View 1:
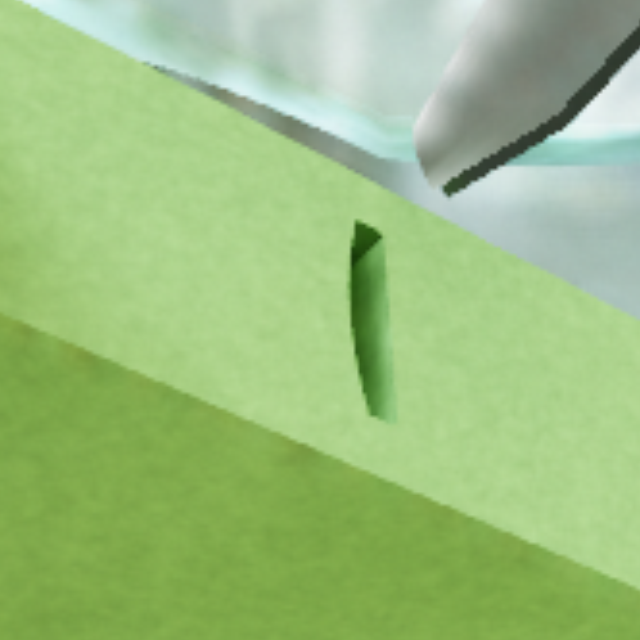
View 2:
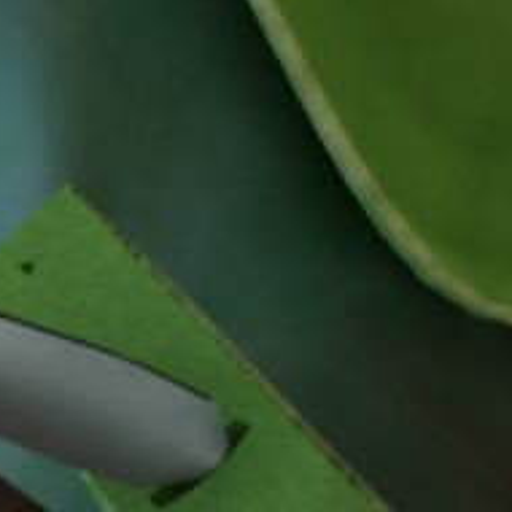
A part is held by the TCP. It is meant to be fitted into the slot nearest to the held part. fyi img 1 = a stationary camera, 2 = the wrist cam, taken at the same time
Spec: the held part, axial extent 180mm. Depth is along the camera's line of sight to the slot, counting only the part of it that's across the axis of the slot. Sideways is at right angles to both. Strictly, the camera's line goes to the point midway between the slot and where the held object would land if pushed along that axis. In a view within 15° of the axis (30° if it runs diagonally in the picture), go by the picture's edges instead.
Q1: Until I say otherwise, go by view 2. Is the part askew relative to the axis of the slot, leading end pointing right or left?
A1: Right
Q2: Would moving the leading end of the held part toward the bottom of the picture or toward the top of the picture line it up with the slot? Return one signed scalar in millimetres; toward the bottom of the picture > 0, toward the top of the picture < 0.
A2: -4
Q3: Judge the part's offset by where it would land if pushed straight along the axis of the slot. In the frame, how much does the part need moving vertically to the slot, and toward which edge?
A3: 4 mm, toward the top edge
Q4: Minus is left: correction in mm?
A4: -5 mm
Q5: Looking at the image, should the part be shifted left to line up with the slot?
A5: Yes
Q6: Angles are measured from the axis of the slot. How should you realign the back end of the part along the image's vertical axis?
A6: Tilt it up
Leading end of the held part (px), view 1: [426, 158]
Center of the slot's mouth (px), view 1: [370, 317]
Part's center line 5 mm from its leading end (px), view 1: [486, 91]
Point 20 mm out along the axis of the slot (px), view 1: [588, 100]
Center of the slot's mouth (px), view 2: [201, 465]
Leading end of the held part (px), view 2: [211, 461]
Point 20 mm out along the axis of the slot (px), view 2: [144, 420]
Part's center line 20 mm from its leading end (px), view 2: [128, 424]
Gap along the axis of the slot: 13 mm
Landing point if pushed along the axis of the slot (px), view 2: [248, 491]
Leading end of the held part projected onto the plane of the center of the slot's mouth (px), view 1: [286, 306]
